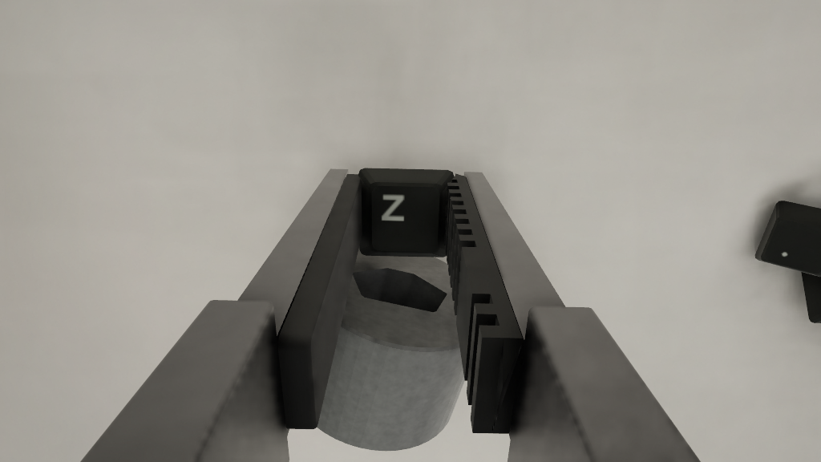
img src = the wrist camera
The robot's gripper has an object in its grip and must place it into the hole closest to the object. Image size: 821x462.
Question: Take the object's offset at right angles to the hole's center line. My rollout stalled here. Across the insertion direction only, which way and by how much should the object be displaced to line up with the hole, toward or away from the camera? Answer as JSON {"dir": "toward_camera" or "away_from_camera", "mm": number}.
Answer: {"dir": "toward_camera", "mm": 6}
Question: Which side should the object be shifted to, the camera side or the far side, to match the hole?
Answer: The camera side, 6 mm.
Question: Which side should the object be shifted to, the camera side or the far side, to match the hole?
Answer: The camera side, 6 mm.
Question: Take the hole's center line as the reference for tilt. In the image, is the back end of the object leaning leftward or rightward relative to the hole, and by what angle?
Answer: Leftward, 13°
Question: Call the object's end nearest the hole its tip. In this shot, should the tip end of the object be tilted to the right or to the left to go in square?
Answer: It should be tilted to the left.
